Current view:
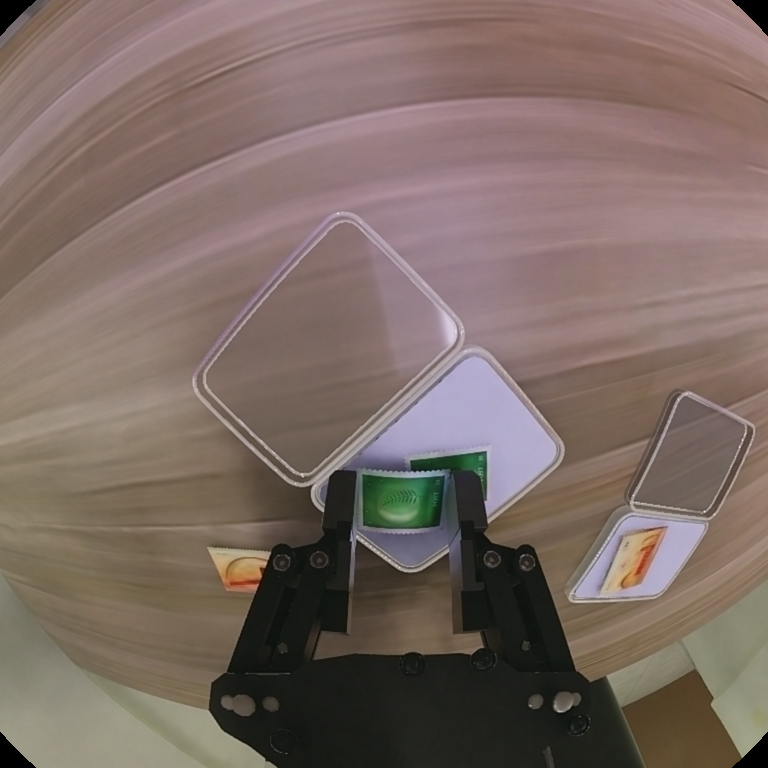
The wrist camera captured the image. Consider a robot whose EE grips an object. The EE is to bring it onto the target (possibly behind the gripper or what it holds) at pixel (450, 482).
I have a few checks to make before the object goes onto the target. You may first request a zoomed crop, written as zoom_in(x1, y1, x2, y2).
zoom_in(220, 350, 540, 670)
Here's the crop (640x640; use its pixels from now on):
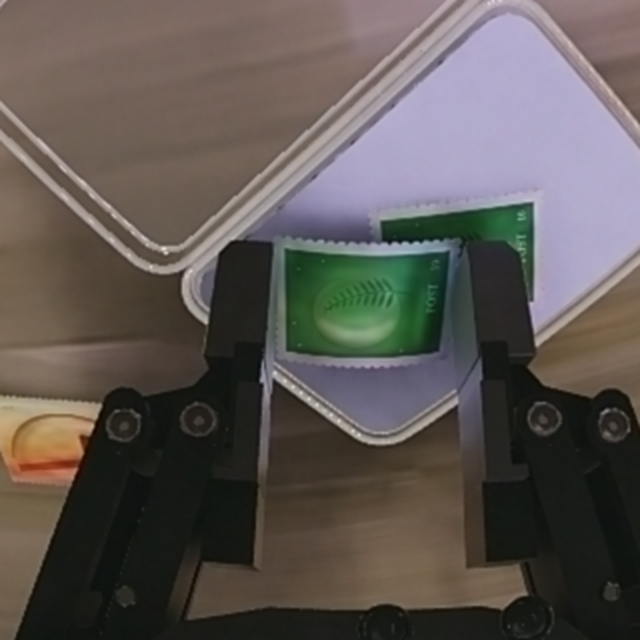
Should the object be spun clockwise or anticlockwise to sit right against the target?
anticlockwise
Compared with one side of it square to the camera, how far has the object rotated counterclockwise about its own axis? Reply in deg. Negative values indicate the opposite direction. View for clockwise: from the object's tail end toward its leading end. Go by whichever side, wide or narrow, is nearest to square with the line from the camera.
-4
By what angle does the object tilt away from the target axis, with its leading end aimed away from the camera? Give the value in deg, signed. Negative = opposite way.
0
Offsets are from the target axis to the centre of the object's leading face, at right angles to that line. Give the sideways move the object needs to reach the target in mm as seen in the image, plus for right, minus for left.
+17.0 mm
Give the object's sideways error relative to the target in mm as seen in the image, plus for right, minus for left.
-17.0 mm
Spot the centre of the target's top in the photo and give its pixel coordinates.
(460, 264)
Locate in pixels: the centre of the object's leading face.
(365, 301)
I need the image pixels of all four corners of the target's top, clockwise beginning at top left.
(367, 210), (544, 189), (543, 310), (380, 331)
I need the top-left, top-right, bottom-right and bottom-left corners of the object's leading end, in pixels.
(273, 234), (461, 236), (447, 359), (276, 357)
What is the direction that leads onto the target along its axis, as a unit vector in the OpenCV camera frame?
[0.02, -0.26, 0.96]
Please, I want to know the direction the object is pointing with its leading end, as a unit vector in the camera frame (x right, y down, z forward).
[0.02, -0.26, 0.97]
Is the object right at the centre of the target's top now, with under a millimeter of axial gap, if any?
No
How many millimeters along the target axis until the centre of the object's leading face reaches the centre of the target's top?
6.7 mm
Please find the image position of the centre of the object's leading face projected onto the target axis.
(466, 284)
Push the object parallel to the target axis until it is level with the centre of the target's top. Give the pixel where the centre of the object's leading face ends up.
(364, 280)
